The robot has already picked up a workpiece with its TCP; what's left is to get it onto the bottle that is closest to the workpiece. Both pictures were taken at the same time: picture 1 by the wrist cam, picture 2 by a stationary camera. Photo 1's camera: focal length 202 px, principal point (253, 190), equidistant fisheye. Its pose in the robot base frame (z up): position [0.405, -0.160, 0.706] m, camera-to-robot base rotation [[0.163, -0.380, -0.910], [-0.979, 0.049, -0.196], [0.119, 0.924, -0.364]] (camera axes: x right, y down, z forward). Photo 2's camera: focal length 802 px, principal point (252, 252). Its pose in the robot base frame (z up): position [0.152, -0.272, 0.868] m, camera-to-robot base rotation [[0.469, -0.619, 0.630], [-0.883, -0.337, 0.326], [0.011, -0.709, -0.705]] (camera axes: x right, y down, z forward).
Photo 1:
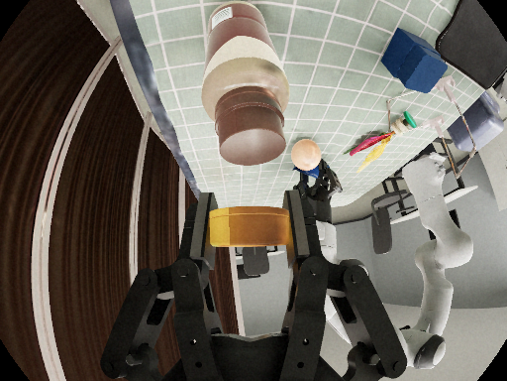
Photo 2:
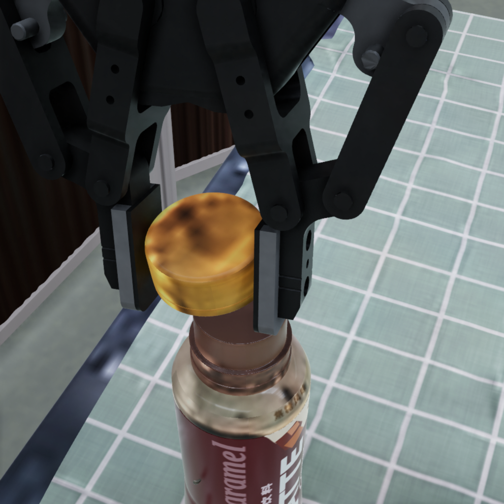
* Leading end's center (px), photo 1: (249, 213)
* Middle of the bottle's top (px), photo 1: (253, 150)
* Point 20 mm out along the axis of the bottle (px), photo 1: (258, 185)
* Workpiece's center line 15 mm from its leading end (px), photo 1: (249, 243)
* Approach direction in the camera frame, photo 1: [-0.12, -0.92, 0.36]
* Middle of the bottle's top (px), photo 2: (240, 306)
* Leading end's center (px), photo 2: (213, 267)
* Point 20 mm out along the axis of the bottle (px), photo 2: (240, 268)
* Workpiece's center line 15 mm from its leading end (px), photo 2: (205, 237)
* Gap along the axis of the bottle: 29.5 mm
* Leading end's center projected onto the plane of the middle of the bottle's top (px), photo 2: (214, 326)
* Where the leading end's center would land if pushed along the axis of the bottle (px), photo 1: (243, 162)
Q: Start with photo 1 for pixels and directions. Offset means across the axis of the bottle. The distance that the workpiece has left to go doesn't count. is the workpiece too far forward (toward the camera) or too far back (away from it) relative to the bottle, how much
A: too far back, 11.2 mm
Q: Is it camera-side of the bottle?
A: No.
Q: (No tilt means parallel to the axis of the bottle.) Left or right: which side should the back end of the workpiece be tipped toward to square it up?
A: Right
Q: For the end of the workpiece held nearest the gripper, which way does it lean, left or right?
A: left
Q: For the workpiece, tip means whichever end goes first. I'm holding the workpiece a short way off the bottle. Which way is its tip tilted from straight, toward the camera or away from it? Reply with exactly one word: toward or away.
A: toward
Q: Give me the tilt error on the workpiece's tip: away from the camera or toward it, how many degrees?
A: Toward the camera, 6°
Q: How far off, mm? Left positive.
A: 5.9 mm
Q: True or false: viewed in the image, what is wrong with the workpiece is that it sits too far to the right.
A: False
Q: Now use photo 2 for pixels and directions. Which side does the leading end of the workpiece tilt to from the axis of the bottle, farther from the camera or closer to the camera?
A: Farther
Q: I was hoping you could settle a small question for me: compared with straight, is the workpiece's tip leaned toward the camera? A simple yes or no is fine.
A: No
